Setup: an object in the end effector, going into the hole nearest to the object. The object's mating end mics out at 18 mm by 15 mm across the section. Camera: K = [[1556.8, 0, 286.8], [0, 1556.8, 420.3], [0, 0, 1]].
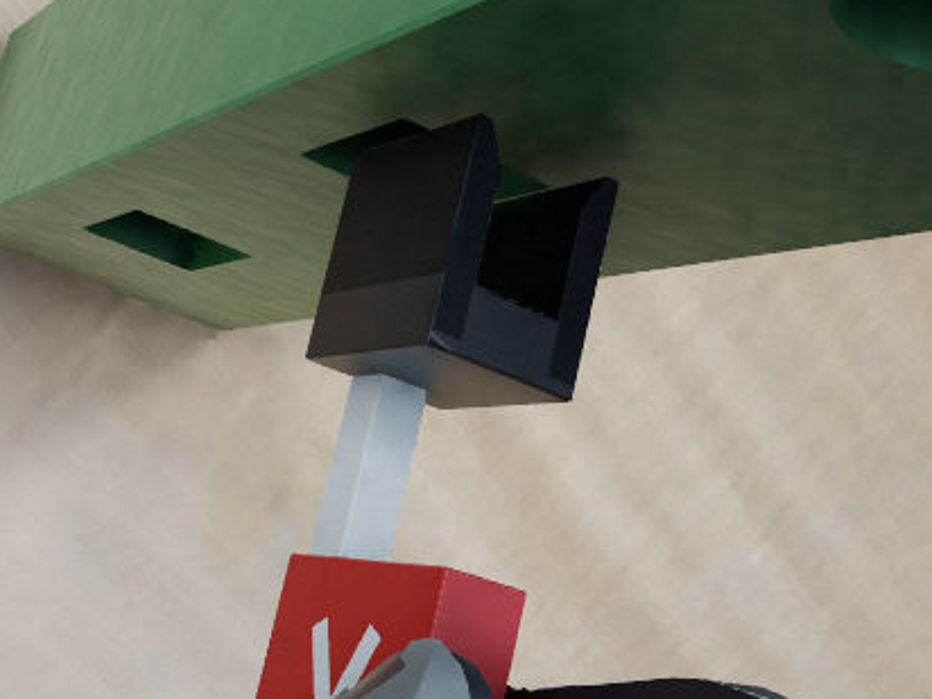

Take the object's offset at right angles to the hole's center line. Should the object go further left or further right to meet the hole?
left

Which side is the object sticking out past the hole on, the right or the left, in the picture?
right

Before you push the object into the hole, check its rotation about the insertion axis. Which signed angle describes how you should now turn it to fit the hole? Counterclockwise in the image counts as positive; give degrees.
+2°

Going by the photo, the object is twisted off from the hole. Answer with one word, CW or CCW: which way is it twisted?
CW

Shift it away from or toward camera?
Away

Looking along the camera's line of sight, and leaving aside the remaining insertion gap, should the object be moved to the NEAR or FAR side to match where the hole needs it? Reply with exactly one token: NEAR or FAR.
FAR

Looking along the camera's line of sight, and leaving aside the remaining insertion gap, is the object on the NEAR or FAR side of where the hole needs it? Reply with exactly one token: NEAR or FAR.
NEAR
